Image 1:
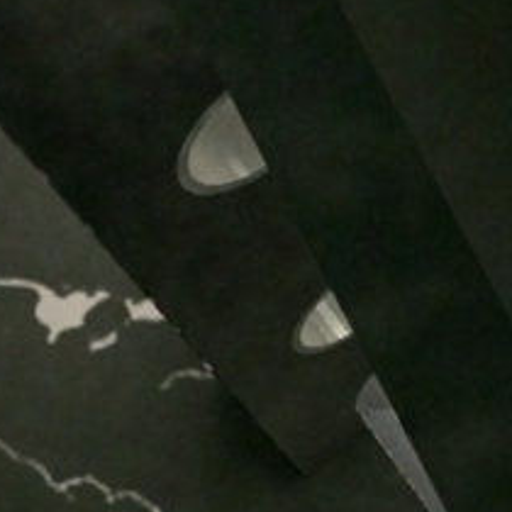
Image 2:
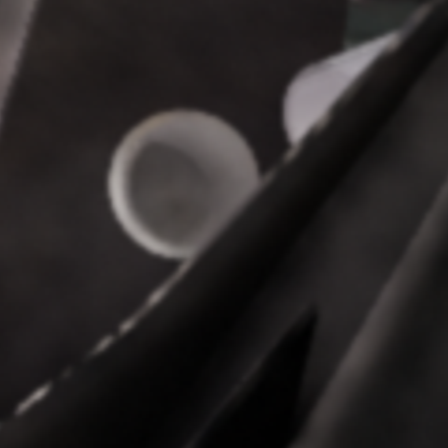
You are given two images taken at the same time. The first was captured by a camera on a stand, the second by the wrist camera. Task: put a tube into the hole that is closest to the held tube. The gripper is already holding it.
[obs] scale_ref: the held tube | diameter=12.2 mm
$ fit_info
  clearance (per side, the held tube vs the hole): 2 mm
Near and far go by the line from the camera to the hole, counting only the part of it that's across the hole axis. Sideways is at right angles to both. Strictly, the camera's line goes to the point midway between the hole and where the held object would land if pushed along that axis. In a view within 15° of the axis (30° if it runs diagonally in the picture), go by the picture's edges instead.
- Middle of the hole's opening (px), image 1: (258, 125)
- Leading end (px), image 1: (412, 372)
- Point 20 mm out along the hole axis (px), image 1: (382, 275)
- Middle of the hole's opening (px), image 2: (189, 182)
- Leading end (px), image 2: (334, 116)
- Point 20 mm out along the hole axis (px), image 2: (266, 148)
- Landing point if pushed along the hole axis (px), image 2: (217, 169)
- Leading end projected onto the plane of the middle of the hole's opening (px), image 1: (237, 156)
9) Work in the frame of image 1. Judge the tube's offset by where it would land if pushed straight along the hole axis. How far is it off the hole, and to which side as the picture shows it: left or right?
3.5 mm to the left
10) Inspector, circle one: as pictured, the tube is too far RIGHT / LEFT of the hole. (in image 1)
Left
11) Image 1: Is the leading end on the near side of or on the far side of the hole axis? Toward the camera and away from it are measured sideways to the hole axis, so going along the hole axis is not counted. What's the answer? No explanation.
Far side
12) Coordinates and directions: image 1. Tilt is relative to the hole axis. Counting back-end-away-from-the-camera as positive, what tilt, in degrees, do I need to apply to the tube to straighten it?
2.9 degrees
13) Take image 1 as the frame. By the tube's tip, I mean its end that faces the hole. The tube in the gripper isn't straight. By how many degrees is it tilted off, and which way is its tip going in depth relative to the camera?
2.9°, tip away from the camera
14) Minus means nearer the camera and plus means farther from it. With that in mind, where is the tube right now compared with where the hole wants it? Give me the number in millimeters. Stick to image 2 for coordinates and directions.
+4.1 mm
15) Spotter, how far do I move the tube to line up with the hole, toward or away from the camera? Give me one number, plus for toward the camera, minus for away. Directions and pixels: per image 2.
+4.1 mm
